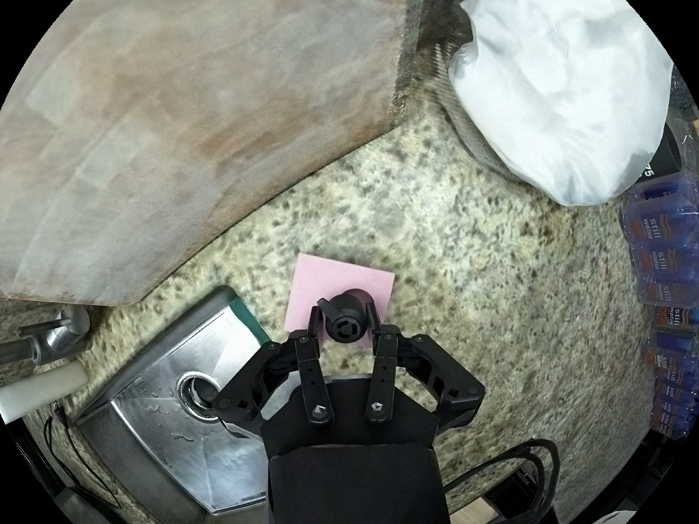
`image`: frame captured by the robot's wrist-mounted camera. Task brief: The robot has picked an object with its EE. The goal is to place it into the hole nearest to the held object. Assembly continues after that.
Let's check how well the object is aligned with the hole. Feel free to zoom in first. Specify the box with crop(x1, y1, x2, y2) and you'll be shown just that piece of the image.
crop(320, 260, 420, 360)
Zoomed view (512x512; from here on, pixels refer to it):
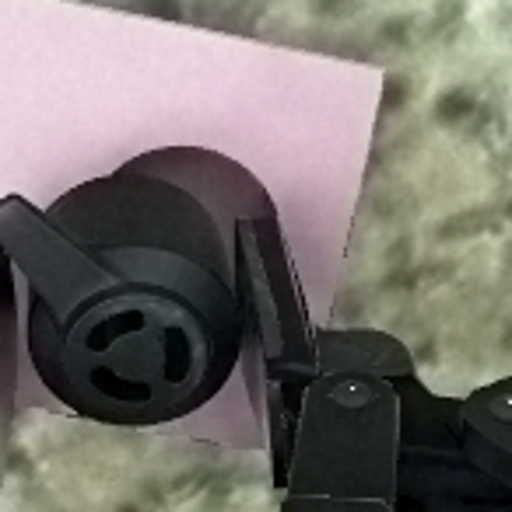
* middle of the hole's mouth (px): (183, 240)
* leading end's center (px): (126, 261)
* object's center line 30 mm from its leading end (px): (140, 351)
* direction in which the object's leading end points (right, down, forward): [-0.08, -0.25, 0.97]

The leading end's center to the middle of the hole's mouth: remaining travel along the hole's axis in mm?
Unclear from nearly end-on: probably 0 to 14 mm. A look from the side would settle it.
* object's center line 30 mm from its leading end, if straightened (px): (134, 299)
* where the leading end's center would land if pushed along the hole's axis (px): (125, 255)

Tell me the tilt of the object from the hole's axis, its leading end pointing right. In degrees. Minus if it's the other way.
-1.5

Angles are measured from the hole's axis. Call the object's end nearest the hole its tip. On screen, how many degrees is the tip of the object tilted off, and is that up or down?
14.8°, up

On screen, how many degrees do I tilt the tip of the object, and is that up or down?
14.8°, down

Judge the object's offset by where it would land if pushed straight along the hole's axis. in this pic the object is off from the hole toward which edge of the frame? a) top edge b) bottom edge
b
